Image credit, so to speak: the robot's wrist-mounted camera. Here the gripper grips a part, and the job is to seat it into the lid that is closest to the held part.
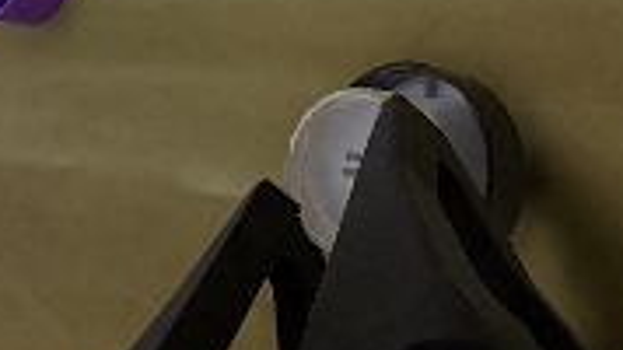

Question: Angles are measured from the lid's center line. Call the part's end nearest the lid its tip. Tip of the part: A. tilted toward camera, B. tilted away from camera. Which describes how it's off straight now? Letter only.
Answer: B

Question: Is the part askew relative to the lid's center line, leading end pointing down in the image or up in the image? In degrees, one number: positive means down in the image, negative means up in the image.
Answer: -2

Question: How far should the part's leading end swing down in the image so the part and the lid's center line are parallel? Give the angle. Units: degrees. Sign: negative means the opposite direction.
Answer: 2

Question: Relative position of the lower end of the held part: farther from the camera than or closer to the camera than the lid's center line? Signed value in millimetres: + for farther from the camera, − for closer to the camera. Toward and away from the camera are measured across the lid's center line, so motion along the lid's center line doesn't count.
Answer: 0.0

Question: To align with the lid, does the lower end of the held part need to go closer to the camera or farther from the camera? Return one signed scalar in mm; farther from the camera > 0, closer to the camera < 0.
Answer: 0.0
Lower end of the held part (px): (381, 171)
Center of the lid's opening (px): (396, 171)
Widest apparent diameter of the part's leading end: 162 px
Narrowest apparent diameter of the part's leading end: 139 px
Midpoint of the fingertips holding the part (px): (347, 159)
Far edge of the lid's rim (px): (316, 165)
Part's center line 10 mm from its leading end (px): (356, 172)
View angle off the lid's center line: 36 degrees
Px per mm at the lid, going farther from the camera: 4.2
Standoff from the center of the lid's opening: 4.9 mm
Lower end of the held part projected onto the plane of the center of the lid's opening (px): (396, 172)
